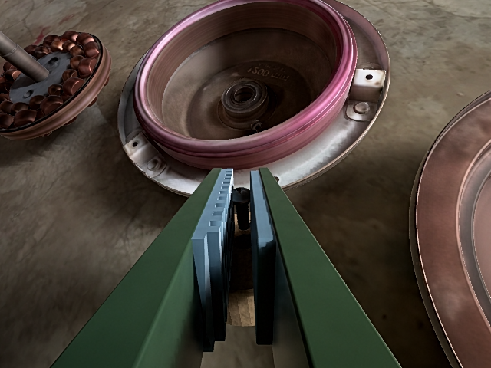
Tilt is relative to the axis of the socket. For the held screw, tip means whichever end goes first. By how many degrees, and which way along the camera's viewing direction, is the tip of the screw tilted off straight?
5° away from the camera
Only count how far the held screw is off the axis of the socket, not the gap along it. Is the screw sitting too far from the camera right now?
Yes
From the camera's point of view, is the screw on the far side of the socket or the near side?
The far side
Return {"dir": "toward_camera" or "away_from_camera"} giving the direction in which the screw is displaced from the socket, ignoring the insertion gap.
{"dir": "away_from_camera"}
